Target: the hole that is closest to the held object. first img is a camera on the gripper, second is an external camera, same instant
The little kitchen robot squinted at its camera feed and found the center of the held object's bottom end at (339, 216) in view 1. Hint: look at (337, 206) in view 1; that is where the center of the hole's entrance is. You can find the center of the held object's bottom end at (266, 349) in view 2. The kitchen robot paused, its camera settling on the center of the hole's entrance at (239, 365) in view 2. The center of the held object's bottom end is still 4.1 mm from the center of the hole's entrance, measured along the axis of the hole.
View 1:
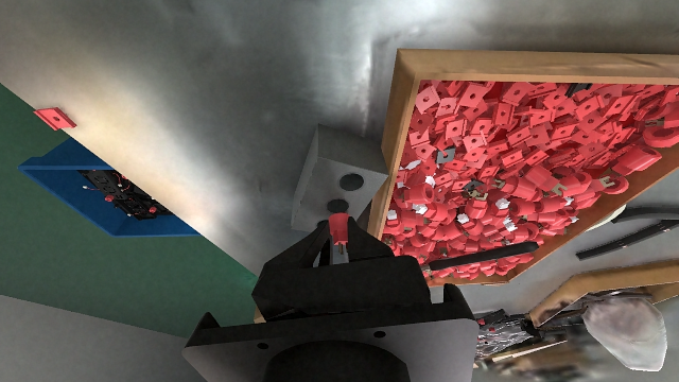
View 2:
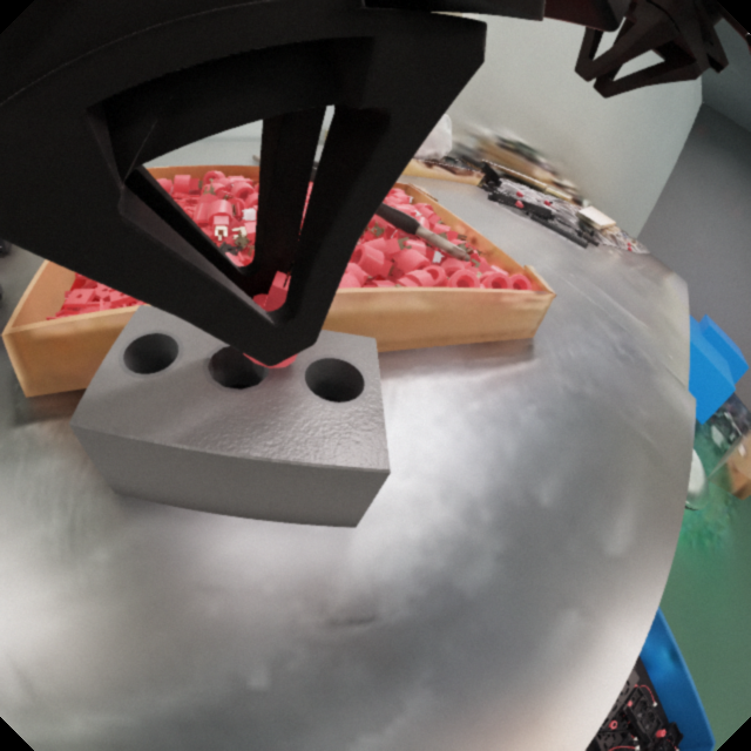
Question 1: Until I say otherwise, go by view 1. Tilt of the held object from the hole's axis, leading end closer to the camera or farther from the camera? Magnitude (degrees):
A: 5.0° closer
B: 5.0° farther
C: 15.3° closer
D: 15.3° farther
C
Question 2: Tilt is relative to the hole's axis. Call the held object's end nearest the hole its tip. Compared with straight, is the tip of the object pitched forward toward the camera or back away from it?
The tip is pitched forward toward the camera.
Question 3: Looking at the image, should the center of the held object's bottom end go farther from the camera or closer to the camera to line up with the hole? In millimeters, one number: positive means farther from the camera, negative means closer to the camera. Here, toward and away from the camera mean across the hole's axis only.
-8.0
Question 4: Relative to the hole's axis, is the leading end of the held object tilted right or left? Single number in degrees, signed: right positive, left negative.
-2.2
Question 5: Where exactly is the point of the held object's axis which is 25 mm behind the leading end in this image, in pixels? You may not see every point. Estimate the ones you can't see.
(342, 247)
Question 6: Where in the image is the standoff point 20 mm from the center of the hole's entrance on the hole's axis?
(339, 227)
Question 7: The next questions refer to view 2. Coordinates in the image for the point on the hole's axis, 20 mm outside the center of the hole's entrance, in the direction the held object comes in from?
(239, 307)
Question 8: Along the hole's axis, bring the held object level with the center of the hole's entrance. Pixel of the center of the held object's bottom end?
(265, 360)
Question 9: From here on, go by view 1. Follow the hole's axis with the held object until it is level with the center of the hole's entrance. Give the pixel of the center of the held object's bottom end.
(338, 212)
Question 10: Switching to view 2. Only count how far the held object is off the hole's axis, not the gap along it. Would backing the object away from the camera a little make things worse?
Yes
